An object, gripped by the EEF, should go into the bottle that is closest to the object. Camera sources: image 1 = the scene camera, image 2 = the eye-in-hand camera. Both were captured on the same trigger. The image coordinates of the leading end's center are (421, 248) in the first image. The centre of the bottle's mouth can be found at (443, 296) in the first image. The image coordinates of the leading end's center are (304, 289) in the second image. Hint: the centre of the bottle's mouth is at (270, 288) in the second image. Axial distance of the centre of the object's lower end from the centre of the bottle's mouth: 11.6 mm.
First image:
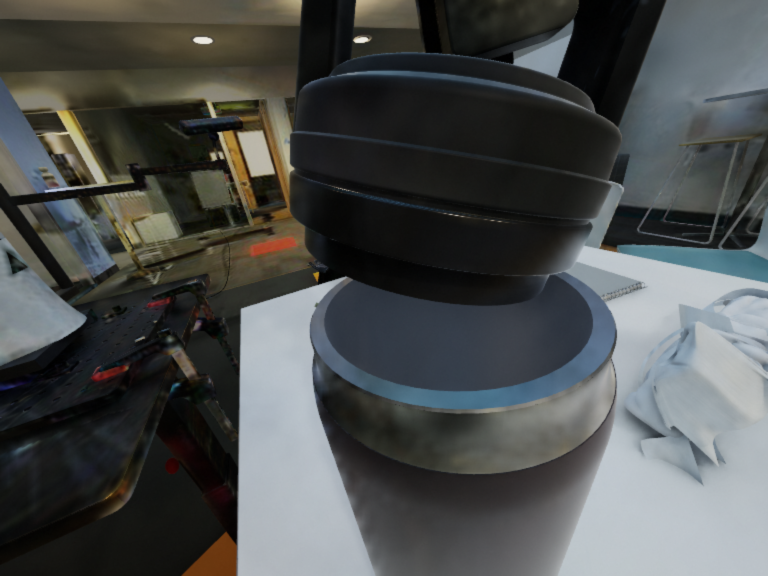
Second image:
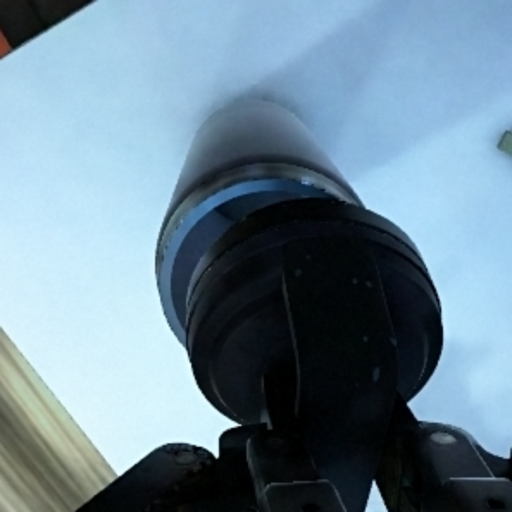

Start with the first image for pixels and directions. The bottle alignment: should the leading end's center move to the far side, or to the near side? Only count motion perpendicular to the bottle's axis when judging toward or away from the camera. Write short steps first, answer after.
The first image: leading end at (421, 248), bottle at (443, 296)
The second image: leading end at (304, 289), bottle at (270, 288)
Let g be the gap along the axis, d the offset away from the first image's camera, and s the offset to the right in the first image
s ≈ -5.8 mm
In the first image it looks 14.8 mm out along the axis: 0.87 g + 0.48 d + 0.02 s = 14.8
In the second image it looks 11.0 mm across the axis (right is positive): 0.97 d - 0.26 s = 11.0
Solving: g = 11.7 mm, d = 9.8 mm
Answer: near side

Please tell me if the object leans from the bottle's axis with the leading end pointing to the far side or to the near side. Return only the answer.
near side

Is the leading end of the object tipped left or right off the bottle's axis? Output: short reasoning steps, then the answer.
Leading end at (421, 248)
30 mm back along its center line: (444, 139)
If it were straight, that would be at (413, 139)
The difference has a component of 31.9 px right
At about 3.92 px/mm, that's 31.9 / 3.92 = 8.1 mm
Its back end leans asin(8.1 / 30) = 16° that way, so its leading end points left
Answer: left
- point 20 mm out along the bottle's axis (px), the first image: (440, 228)
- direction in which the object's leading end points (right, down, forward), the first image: [-0.15, 0.89, 0.43]
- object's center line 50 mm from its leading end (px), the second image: (325, 405)
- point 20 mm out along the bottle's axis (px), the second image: (274, 312)
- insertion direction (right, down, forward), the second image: [-0.03, -0.42, 0.91]
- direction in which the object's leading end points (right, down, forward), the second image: [-0.05, -0.65, 0.76]
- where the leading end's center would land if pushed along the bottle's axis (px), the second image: (300, 276)
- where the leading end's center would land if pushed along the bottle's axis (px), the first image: (423, 282)

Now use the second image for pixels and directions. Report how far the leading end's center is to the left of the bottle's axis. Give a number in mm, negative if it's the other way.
-11.2

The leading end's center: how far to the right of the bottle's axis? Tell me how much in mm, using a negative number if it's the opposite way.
11.2
